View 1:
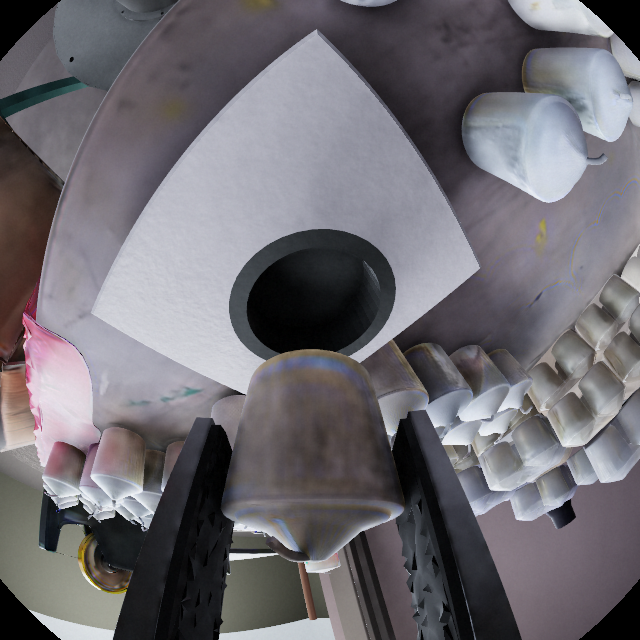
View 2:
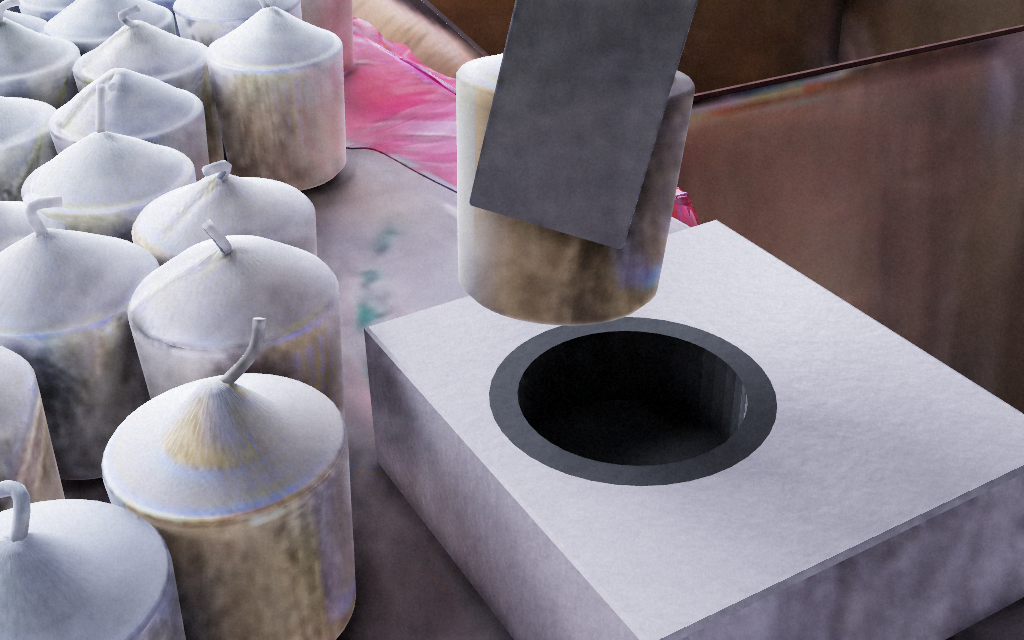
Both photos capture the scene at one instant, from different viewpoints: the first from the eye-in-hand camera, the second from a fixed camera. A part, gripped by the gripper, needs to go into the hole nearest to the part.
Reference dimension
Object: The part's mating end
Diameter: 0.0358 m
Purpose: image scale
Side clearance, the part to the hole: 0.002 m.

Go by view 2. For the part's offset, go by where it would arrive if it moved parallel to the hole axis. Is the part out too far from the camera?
Yes

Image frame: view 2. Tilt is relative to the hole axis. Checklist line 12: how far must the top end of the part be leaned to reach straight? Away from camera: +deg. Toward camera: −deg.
-9°

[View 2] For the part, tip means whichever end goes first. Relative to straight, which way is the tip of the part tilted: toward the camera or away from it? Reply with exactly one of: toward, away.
toward

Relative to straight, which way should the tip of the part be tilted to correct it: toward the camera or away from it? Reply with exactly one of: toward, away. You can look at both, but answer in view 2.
away

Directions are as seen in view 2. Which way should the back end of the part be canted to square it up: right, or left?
It should be canted left.

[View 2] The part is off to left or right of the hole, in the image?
Left

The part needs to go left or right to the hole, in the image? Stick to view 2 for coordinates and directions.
Right
